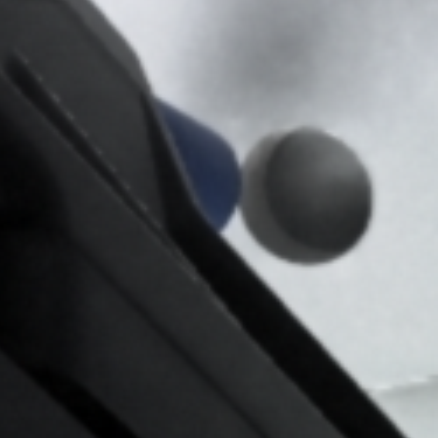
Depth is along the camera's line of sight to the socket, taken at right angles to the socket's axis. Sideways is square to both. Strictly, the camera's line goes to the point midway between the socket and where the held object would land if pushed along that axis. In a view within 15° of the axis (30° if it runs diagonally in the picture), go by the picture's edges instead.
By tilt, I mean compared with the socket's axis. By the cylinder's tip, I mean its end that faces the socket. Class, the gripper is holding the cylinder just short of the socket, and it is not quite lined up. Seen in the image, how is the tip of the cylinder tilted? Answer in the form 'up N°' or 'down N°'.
down 20.2°
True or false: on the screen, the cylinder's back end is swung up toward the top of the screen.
True
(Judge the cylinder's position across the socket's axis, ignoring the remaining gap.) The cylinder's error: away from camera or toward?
Away from the camera.
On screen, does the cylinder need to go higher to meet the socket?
No
